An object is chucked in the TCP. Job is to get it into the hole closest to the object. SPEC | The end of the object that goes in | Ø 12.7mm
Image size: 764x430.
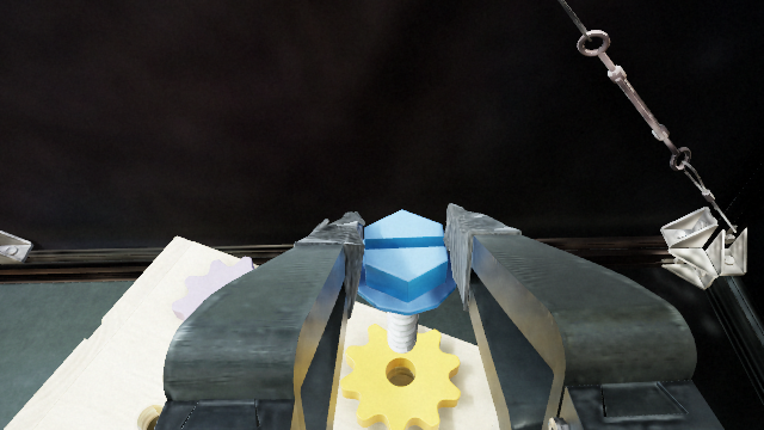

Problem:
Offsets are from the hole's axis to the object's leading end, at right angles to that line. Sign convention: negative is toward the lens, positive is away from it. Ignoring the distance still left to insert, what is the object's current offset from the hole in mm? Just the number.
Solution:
-4.2
